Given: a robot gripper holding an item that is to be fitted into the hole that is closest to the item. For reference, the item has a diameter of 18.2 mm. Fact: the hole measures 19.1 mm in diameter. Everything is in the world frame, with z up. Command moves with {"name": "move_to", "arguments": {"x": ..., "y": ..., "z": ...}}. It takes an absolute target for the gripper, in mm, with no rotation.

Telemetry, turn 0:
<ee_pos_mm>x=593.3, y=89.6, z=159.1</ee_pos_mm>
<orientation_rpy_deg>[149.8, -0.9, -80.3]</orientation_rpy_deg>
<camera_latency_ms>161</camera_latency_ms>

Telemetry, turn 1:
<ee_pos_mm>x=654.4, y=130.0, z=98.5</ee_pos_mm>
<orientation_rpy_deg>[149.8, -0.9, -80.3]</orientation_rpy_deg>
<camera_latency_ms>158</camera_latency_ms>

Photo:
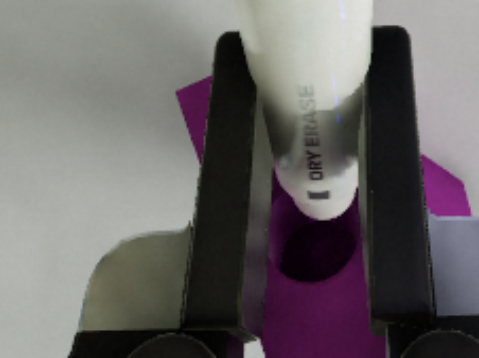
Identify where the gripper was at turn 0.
x=593.3, y=89.6, z=159.1
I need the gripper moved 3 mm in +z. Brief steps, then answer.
Now at x=654.4, y=130.0, z=98.5
Move by x=0.0, y=0.0, z=3.0
x: 654.4 + 0.0 = 654.4
y: 130.0 + 0.0 = 130.0
z: 98.5 + 3.0 = 101.5
Answer: {"name": "move_to", "arguments": {"x": 654.4, "y": 130.0, "z": 101.5}}
